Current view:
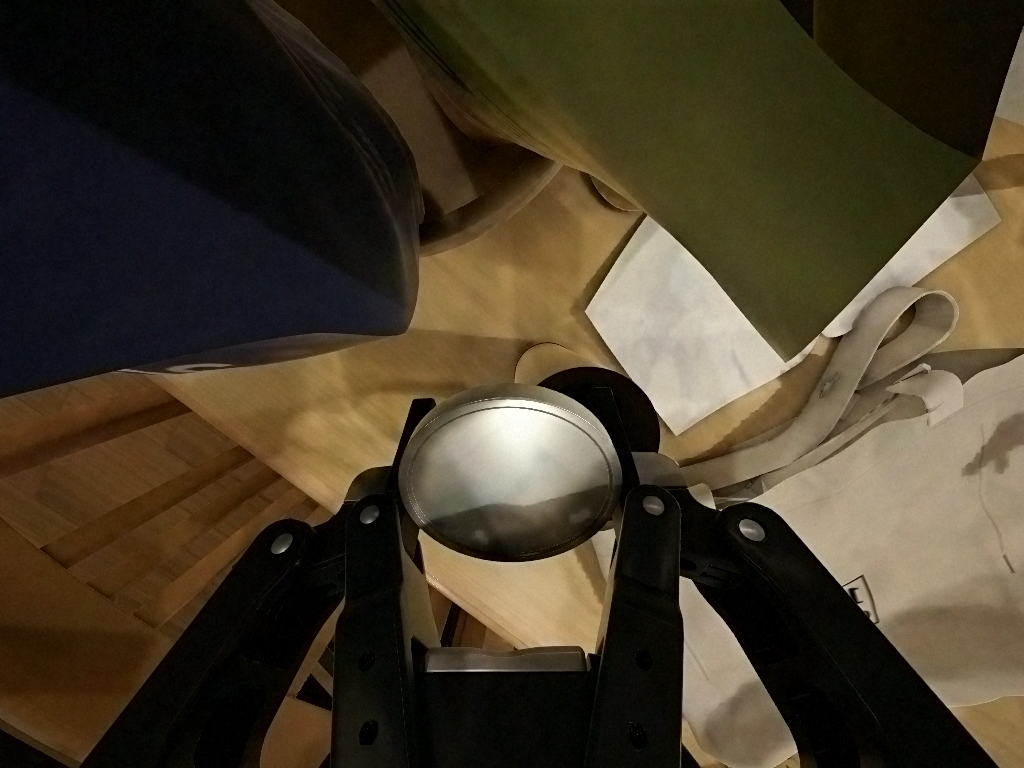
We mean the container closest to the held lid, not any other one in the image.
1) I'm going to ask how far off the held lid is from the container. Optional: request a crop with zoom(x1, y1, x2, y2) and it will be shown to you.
zoom(300, 210, 740, 650)
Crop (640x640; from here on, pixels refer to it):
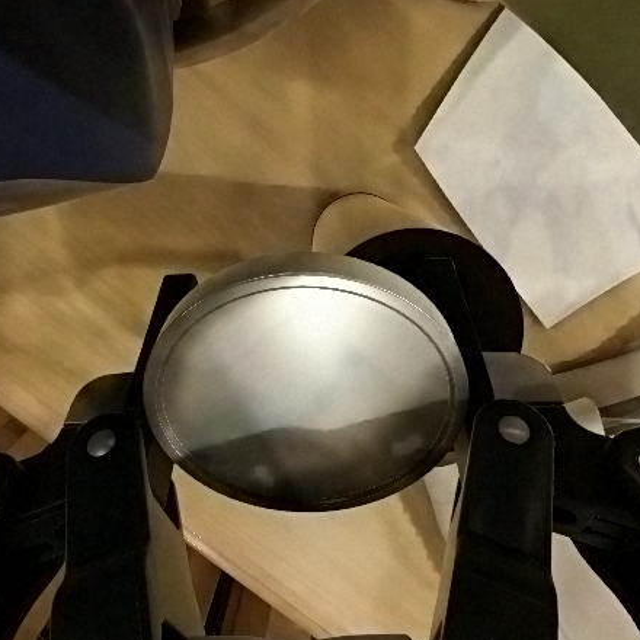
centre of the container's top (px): (414, 335)
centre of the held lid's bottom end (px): (306, 383)
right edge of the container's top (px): (523, 308)
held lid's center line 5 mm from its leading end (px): (305, 403)
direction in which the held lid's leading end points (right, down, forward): [0.01, -0.47, 0.88]
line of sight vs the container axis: 23°
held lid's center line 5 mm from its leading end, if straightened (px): (305, 396)
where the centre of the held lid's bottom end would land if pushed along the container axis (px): (309, 328)
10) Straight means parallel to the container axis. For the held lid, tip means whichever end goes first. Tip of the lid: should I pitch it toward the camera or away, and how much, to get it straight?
Away, 18°
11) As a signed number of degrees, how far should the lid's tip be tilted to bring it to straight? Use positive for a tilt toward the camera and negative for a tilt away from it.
-18°
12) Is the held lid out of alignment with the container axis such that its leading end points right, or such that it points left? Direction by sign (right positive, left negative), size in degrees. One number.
4
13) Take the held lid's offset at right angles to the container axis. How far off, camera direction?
8.6 mm too close to the camera.
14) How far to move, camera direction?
8.6 mm away from the camera.
